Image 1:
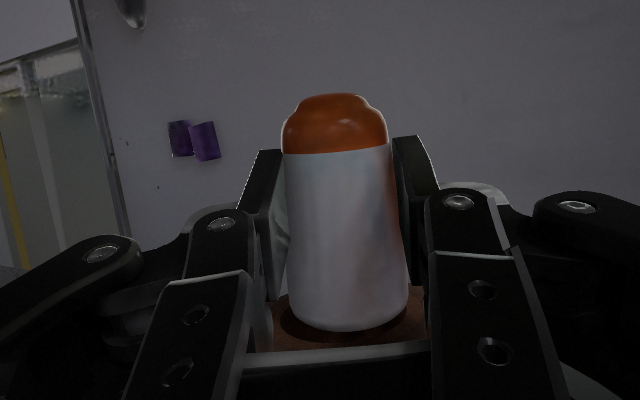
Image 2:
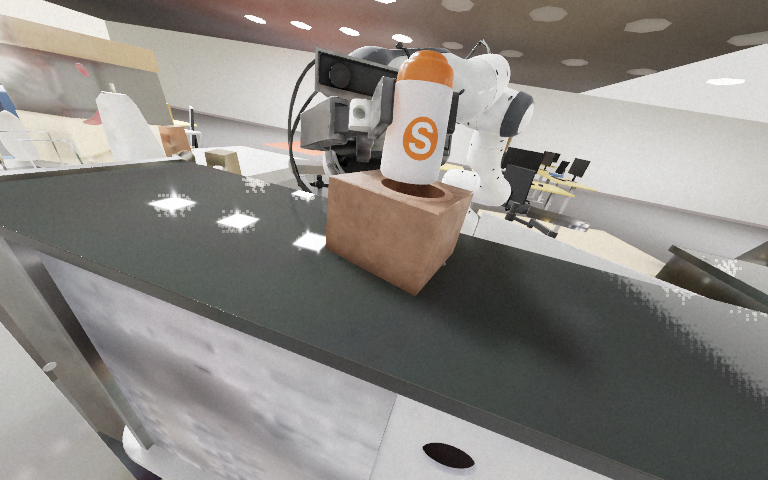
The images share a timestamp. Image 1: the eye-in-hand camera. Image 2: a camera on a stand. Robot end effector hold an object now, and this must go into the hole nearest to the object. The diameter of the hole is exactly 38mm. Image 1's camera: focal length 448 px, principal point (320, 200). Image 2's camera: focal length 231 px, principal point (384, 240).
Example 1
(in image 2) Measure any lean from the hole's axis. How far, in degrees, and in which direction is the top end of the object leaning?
2° to the left

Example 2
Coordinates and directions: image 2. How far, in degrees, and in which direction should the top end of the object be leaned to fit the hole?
2° to the right

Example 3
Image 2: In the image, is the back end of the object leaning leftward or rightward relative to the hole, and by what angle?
Leftward, 2°

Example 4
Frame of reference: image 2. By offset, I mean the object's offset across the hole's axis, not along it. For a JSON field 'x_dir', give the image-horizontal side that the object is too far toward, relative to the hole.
left

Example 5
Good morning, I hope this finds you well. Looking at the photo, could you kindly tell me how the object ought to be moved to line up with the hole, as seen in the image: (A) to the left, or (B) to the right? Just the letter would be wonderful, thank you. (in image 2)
B

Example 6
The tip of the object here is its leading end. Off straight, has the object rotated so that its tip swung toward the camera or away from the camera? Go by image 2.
Toward the camera

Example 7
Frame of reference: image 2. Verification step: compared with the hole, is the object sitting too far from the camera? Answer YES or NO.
YES

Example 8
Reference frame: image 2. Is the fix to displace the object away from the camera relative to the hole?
No

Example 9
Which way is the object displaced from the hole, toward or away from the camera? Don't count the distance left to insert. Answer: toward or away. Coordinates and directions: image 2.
away
